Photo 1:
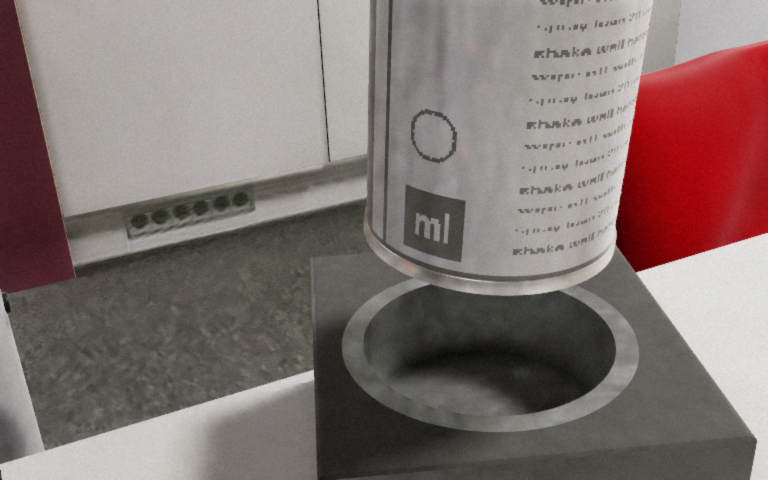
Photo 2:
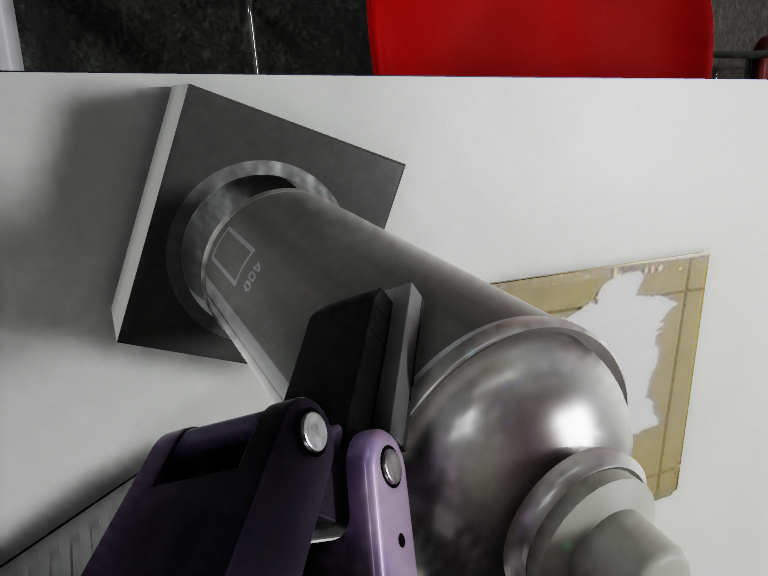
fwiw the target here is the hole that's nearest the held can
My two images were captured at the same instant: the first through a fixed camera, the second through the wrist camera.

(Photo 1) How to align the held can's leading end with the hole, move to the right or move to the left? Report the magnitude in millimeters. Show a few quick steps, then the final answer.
Leading end at [487, 229], hole at [487, 338]
Gap along the axis ≈ 33.5 mm
Pushed straight in, it lands at [486, 336]
Its miss has a component of 1.3 px to the left
Scale that way ≈ 3.6 px/mm
Offset = 1.3 / 3.6 = 0.4 mm
Answer: 0.4 mm right
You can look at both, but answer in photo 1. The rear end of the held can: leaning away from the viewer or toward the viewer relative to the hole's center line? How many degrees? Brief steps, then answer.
Leading end at [487, 229]
50 mm back along its center line: [504, 42]
If it were straight, that would be at [490, 40]
The difference has a component of 1.6 px toward the viewer
At about 1.05 px/mm, that's 1.6 / 1.05 = 1.5 mm
Its rear end leans asin(1.5 / 50) = 2° that way, so its leading end points away from the viewer
Answer: 2 degrees toward
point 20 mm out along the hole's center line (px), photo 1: [488, 275]
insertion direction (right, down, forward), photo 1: [0.04, 0.89, 0.45]
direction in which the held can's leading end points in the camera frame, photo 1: [-0.02, 0.88, 0.48]
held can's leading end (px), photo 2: [285, 270]
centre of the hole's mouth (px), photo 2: [263, 254]
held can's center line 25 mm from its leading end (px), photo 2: [308, 290]
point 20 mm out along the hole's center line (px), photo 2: [275, 265]
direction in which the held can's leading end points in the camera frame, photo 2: [-0.46, -0.31, 0.83]
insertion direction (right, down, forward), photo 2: [-0.42, -0.26, 0.87]
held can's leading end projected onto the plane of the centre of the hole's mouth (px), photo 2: [263, 252]
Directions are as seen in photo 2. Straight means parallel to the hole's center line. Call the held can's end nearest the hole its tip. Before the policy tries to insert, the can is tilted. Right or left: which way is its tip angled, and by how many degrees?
Left, 2 degrees
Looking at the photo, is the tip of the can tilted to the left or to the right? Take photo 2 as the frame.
To the left.
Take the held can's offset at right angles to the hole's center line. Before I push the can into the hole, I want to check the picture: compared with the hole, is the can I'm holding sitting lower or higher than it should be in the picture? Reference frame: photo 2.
higher
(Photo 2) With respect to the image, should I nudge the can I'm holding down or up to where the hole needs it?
down
